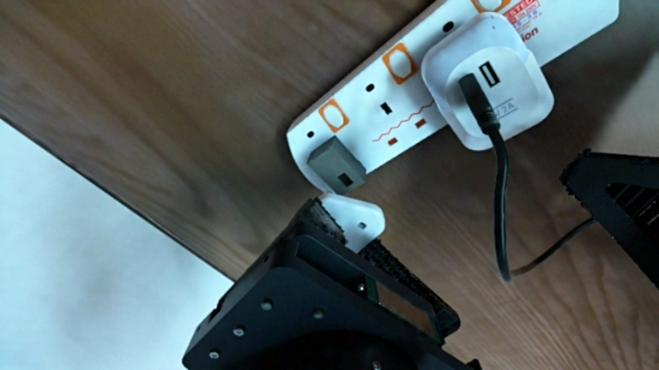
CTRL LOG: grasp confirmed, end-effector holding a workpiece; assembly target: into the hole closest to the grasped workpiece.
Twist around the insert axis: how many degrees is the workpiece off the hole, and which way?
15°, counterclockwise
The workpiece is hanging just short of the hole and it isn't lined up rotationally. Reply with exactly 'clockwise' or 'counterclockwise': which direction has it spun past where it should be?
counterclockwise
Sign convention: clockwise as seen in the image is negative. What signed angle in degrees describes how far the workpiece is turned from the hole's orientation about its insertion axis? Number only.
15
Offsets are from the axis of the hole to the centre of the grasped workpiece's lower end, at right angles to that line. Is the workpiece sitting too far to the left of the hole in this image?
Yes
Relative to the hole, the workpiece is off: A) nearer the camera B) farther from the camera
B
